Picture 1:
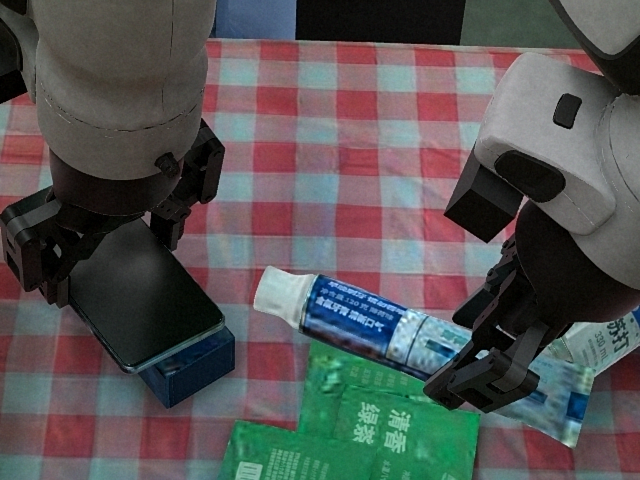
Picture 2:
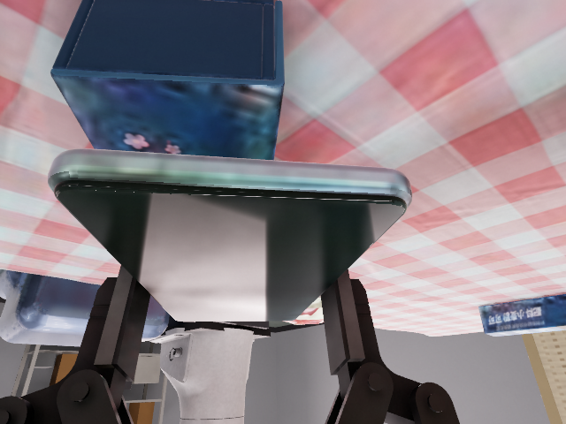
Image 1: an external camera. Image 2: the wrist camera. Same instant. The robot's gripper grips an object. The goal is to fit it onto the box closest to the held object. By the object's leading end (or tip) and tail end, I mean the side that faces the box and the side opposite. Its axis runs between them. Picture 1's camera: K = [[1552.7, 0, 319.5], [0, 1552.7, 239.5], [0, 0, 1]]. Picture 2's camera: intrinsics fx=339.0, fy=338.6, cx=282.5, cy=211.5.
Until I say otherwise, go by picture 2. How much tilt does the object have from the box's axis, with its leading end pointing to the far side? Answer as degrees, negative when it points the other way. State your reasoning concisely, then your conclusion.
Leading end at (238, 270)
10 mm back along its center line: (237, 295)
If it were straight, that would be at (237, 295)
The difference has a component of 0.1 px to the far side
At about 0.64 px/mm, that's 0.1 / 0.64 = 0.2 mm
Its tail end leans asin(0.2 / 10) = 1° that way, so its leading end points to the near side
Final answer: -1
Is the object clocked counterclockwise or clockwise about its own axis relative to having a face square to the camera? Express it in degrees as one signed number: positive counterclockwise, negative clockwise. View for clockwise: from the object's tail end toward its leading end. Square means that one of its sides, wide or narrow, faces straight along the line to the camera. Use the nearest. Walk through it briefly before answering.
Across its leading end, its midline runs from (143, 269) to (327, 271)
Square to the camera, that would run from (143, 269) to (327, 271)
So it's rolled about 0°
Final answer: 0
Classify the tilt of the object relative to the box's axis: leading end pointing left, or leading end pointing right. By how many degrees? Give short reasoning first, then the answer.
Leading end at (238, 270)
10 mm back along its center line: (237, 295)
If it were straight, that would be at (237, 295)
The difference has a component of 0.2 px right
At about 2.57 px/mm, that's 0.2 / 2.57 = 0.1 mm
Its tail end leans asin(0.1 / 10) = 1° that way, so its leading end points left
Final answer: left, 1°
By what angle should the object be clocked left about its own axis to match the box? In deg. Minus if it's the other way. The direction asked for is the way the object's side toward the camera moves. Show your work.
Across its leading end, its midline runs from (143, 269) to (327, 271)
Matched to the box, that would run from (144, 270) to (327, 271)
So it's rolled about 1° right
Final answer: 1
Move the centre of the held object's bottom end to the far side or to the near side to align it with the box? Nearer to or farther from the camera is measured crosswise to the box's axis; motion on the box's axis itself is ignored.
far side
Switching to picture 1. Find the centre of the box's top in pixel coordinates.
(134, 275)
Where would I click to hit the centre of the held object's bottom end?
(111, 269)
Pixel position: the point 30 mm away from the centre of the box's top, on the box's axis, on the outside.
(131, 245)
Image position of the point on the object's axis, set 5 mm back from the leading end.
(111, 264)
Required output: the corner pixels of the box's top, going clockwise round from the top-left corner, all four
(34, 218), (105, 183), (239, 335), (165, 377)
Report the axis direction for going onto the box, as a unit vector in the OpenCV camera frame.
[-0.04, 0.65, 0.76]
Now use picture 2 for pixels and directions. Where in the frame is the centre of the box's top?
(200, 226)
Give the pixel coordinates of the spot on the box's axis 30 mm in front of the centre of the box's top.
(193, 295)
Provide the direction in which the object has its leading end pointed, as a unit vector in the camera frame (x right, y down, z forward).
[-0.02, -0.90, 0.44]
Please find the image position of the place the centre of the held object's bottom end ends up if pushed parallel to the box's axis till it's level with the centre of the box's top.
(240, 224)
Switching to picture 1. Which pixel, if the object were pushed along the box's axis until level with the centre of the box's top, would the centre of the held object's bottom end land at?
(113, 290)
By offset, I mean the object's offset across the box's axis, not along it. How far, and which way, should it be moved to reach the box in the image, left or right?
13.8 mm right
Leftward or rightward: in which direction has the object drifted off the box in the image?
Leftward
